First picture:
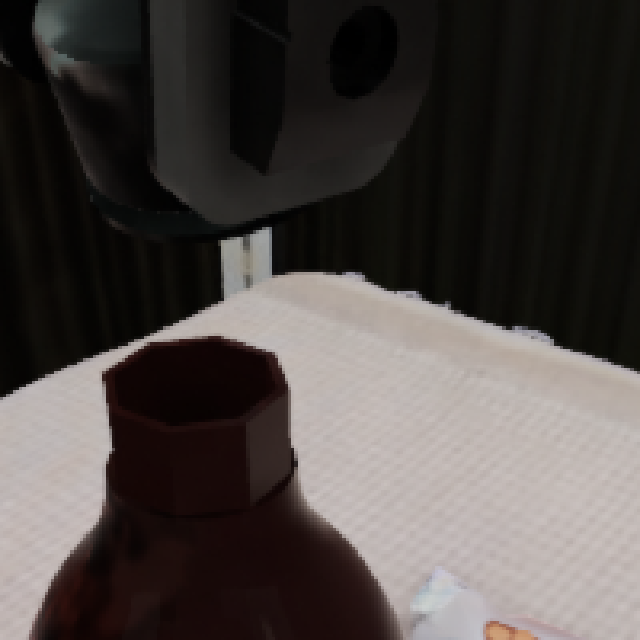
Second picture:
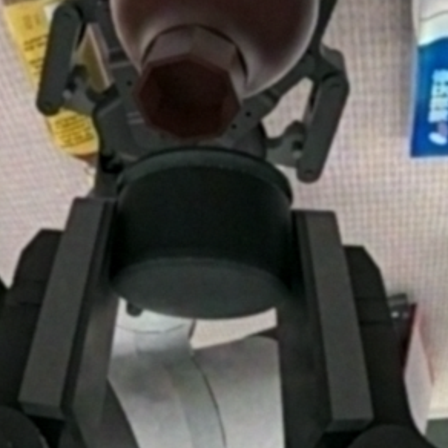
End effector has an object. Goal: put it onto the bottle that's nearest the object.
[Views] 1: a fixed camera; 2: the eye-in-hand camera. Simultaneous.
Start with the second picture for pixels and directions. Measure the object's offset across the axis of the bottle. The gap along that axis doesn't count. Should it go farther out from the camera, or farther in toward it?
Farther out from the camera, 2.6 mm.

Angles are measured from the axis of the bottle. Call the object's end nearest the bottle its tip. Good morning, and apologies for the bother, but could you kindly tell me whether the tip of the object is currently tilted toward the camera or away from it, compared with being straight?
Toward

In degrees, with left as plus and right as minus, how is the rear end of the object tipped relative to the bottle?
-6°

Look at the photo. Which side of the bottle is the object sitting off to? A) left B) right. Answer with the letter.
B

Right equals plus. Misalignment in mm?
7.2 mm

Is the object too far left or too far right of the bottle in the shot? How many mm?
Right, 7.2 mm
